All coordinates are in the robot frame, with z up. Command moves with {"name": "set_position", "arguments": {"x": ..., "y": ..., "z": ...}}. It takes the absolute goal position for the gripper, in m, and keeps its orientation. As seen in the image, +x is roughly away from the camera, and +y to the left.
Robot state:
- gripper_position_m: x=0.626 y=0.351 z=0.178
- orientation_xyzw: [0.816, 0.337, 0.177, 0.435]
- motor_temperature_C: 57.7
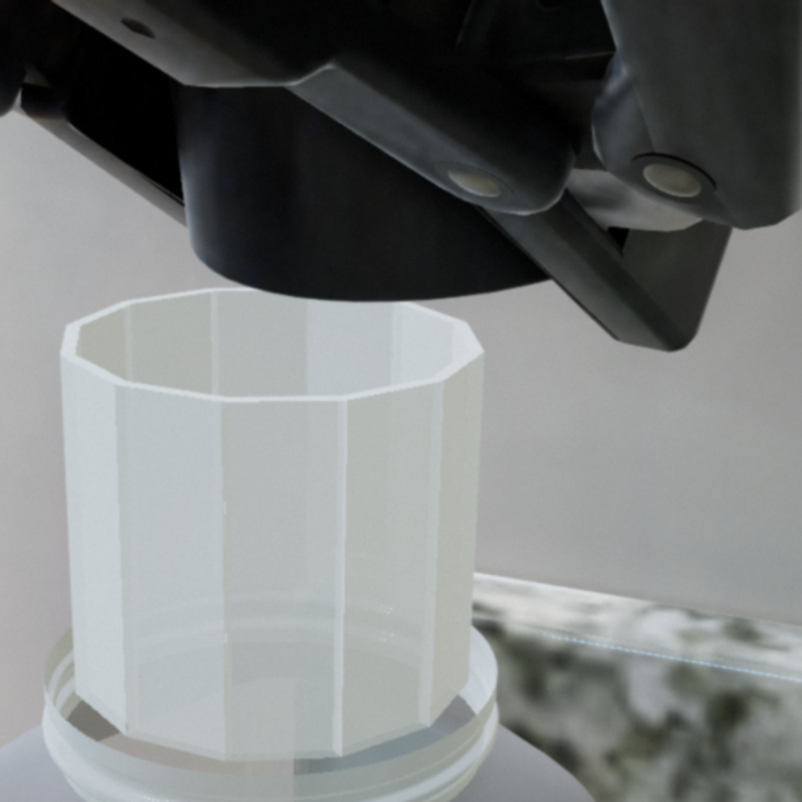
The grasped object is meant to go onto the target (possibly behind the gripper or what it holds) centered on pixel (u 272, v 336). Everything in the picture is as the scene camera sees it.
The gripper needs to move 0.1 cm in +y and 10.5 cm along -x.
{"name": "set_position", "arguments": {"x": 0.521, "y": 0.352, "z": 0.178}}
